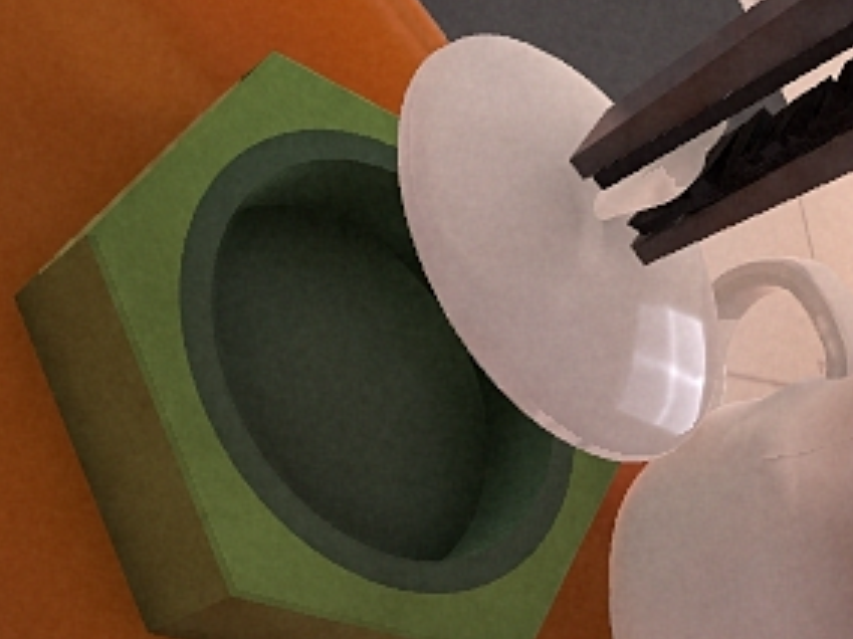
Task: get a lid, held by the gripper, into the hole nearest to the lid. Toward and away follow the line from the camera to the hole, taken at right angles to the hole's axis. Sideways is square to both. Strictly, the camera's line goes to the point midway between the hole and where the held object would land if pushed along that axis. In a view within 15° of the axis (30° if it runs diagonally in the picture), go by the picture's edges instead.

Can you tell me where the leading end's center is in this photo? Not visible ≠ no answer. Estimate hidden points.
(564, 250)
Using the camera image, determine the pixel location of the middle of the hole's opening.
(399, 355)
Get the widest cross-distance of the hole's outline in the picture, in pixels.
432
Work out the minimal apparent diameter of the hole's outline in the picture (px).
304
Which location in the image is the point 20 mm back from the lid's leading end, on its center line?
(658, 196)
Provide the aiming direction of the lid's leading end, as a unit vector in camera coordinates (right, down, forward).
[-0.74, 0.33, 0.59]
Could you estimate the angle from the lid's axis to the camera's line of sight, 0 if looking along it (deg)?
58
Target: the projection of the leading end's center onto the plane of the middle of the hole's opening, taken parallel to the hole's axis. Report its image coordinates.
(423, 332)
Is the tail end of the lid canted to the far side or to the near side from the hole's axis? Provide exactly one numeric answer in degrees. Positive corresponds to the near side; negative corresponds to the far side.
-5
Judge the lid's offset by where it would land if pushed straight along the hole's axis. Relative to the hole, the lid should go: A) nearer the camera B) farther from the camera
A
